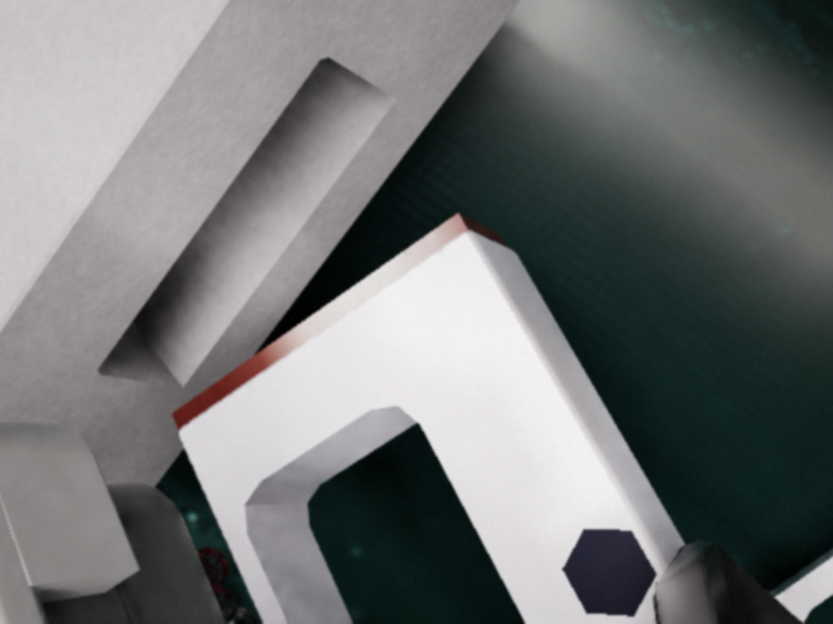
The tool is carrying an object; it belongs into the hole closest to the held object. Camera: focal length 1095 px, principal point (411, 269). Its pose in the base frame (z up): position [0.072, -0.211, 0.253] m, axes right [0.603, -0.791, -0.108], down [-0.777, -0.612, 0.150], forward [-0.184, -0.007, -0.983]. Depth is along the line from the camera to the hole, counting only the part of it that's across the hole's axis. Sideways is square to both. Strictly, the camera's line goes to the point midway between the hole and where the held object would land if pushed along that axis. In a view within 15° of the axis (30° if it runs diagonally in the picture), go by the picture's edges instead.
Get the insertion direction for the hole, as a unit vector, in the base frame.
[0.00, 0.84, -0.54]
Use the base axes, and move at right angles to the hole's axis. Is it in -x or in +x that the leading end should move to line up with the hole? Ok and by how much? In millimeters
+x, 4.2 mm
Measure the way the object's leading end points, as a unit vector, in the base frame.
[0.31, 0.85, -0.43]
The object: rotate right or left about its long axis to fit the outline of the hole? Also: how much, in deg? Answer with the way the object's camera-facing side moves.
Left, 3°
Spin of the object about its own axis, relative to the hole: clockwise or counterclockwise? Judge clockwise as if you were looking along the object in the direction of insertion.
Clockwise
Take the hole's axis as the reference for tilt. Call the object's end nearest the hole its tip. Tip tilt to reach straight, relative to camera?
11° away from the camera.
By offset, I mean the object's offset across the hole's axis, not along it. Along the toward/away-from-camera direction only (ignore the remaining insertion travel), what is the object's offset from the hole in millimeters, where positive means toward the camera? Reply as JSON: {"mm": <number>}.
{"mm": -15.4}
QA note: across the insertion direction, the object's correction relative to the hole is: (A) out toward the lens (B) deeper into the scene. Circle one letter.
A
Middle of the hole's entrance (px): (247, 234)
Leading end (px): (335, 324)
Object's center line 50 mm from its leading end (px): (461, 580)
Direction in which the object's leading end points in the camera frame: [-0.44, -0.82, 0.36]
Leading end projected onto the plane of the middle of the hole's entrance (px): (285, 269)
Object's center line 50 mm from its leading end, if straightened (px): (518, 522)
